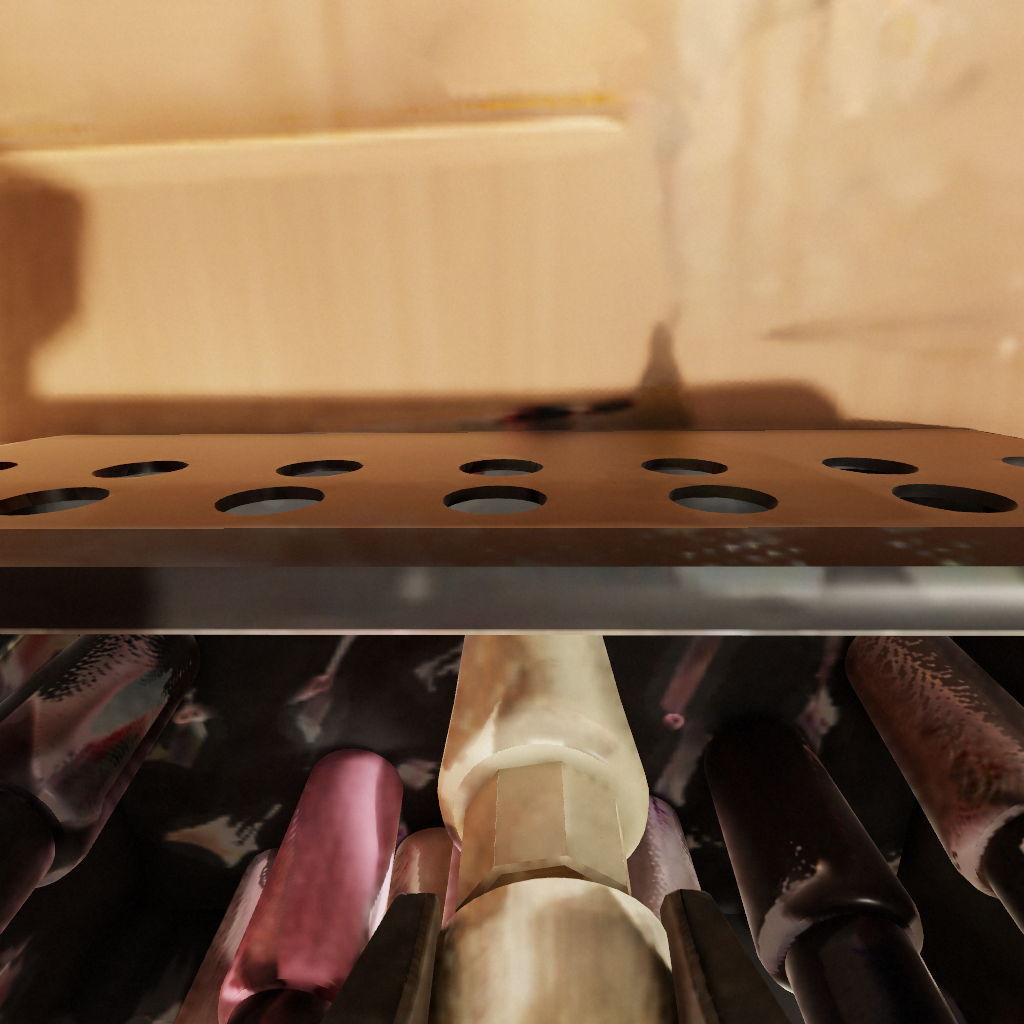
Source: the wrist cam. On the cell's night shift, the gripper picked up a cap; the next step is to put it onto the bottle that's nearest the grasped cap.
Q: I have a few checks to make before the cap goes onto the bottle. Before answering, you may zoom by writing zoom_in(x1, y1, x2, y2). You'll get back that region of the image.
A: zoom_in(390, 714, 700, 1024)
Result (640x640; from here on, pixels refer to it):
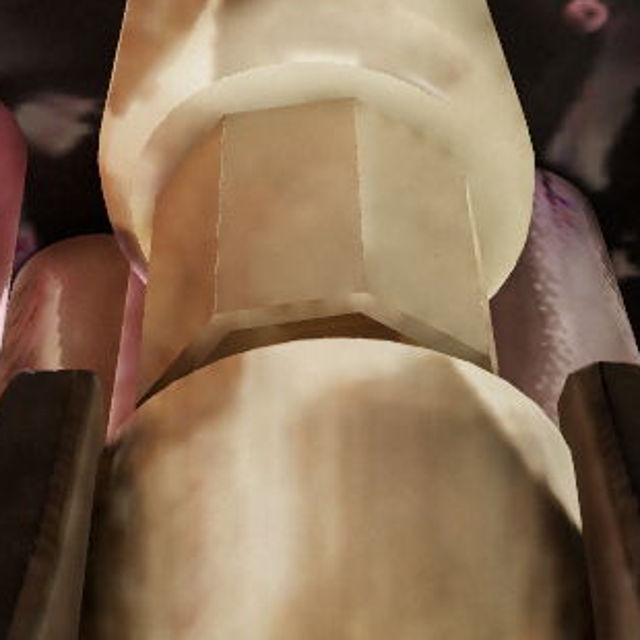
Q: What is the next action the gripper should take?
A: Swing the cap's back end 3° nearer to the camera, pivoting on its leading end. Then guide it straight on.
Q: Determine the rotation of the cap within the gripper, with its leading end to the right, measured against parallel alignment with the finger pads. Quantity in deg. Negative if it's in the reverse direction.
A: 0
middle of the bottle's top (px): (325, 435)
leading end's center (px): (332, 493)
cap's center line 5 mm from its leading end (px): (334, 580)
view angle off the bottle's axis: 50°
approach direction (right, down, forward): [0.02, -0.38, 0.92]
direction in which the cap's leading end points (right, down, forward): [0.02, -0.42, 0.91]
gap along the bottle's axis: 3.8 mm
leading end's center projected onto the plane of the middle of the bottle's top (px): (330, 436)
